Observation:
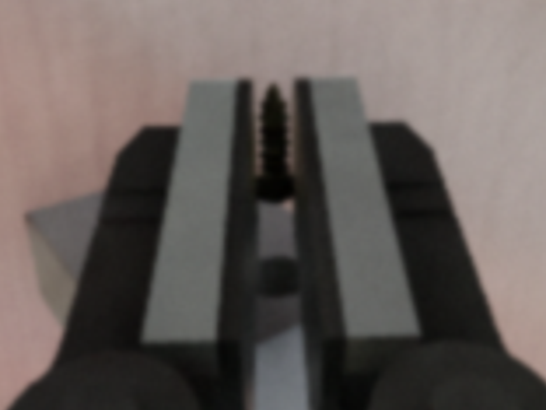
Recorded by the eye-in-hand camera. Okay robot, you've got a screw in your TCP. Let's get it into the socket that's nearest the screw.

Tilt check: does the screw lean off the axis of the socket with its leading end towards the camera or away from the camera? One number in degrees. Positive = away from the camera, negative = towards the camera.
4

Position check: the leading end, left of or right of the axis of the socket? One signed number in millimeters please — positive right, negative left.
-0.2

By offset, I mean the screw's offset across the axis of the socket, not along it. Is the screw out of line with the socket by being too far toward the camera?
Yes

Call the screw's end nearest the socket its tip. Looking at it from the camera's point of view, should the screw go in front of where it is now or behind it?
behind

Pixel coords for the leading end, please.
(275, 194)

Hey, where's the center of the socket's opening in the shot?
(277, 276)

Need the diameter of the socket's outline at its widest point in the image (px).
70

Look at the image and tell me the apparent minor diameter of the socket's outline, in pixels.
41

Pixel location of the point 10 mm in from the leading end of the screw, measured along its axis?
(273, 120)

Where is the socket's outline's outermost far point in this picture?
(277, 256)

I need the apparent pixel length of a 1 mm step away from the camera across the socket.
4.2

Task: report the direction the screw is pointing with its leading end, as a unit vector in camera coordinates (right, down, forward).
[0.01, 0.86, 0.51]

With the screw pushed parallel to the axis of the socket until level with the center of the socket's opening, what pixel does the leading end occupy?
(276, 299)
